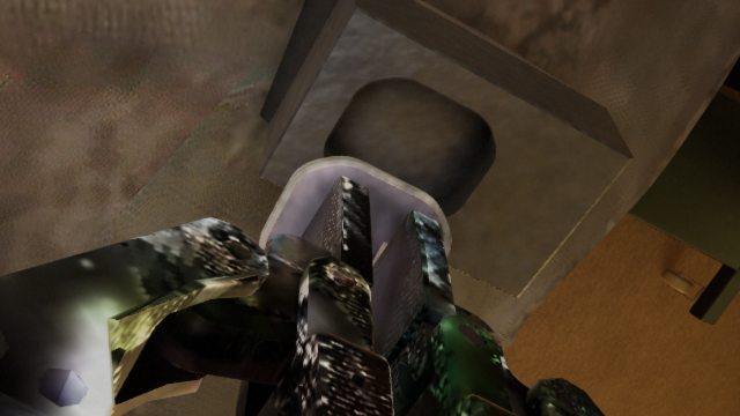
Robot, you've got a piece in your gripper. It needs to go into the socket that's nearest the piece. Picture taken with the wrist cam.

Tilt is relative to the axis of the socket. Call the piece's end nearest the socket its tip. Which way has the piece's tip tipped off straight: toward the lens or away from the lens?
Away from the lens, by 12°.

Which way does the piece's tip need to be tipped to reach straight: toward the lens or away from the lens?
Toward the lens, by 12°.

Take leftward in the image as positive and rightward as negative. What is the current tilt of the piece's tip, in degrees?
7°

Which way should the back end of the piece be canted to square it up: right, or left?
It should be canted left.

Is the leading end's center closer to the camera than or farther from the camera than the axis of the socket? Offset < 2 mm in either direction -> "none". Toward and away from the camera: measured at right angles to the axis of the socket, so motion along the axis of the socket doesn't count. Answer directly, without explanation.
none

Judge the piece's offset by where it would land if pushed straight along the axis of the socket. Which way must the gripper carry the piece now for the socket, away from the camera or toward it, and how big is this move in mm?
Toward the camera, 1.5 mm.
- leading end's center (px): [355, 240]
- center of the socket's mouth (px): [409, 153]
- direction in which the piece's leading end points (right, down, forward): [-0.11, -0.33, 0.94]
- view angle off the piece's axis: 22 deg
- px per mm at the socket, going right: 3.8

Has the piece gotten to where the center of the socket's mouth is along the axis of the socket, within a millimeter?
no
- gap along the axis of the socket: 38.4 mm
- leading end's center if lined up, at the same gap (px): [417, 232]
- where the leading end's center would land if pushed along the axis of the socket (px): [356, 160]
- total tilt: 13 deg
